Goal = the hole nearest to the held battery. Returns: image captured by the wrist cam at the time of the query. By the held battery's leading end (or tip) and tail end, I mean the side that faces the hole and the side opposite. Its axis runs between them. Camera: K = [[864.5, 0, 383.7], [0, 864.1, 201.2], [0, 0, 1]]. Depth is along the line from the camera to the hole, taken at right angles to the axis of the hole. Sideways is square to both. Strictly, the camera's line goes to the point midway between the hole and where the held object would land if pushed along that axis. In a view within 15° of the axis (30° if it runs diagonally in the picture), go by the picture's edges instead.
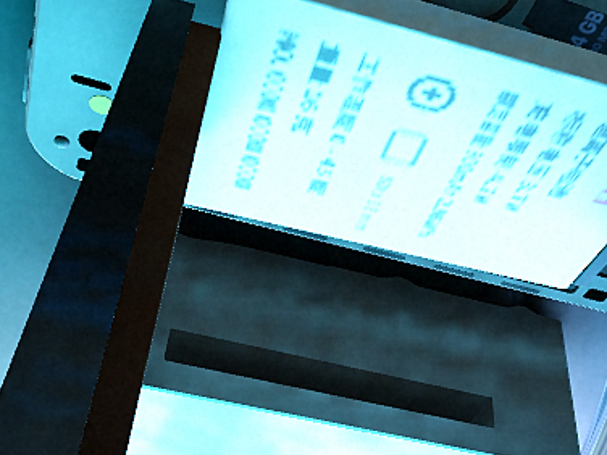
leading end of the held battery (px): [390, 236]
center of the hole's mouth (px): [338, 380]
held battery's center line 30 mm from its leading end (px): [488, 62]
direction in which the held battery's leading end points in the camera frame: [-0.31, 0.60, 0.74]
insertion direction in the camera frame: [-0.35, 0.63, 0.69]
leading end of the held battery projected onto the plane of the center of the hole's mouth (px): [309, 375]
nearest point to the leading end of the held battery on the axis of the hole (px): [425, 244]

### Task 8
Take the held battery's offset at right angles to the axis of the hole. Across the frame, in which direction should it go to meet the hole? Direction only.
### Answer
right

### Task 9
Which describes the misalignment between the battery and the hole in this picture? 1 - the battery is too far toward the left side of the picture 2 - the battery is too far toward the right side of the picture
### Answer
1

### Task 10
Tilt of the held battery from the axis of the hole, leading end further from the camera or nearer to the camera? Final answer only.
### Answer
further

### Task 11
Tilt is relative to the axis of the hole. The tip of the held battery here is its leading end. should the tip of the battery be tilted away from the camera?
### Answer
no

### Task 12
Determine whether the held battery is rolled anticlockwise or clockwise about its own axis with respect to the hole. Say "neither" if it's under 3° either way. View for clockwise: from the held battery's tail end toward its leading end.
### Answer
neither

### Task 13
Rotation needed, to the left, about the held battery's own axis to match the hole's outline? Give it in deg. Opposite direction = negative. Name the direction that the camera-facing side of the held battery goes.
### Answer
0

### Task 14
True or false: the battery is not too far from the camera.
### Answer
True

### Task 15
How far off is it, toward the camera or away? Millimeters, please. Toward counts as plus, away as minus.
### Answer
+2 mm
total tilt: 4°
